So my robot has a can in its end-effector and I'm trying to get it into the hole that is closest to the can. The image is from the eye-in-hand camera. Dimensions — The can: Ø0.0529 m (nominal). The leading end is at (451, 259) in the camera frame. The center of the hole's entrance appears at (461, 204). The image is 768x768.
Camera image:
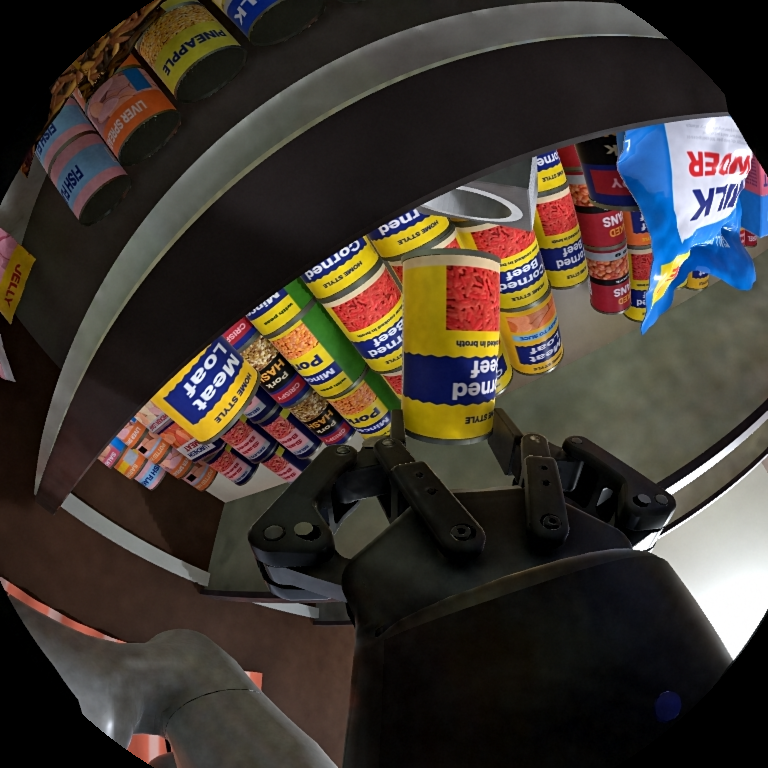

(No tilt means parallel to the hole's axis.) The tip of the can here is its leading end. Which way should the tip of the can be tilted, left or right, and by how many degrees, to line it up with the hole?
Right, 10.5 degrees
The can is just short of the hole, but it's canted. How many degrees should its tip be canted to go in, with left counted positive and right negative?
-10.5°
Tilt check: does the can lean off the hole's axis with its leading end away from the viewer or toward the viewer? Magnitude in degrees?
Away, 7.2°
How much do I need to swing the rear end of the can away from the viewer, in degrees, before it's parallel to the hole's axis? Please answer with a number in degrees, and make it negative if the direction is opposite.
7.2
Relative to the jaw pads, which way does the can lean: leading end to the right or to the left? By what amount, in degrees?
Right, 0.6°
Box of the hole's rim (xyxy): [411, 187, 511, 218]
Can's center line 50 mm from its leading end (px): (450, 352)
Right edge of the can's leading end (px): (500, 261)
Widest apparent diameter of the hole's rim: 102 px
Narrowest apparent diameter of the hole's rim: 25 px
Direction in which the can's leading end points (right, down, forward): [0.00, -0.98, -0.21]
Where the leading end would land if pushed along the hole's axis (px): (460, 204)
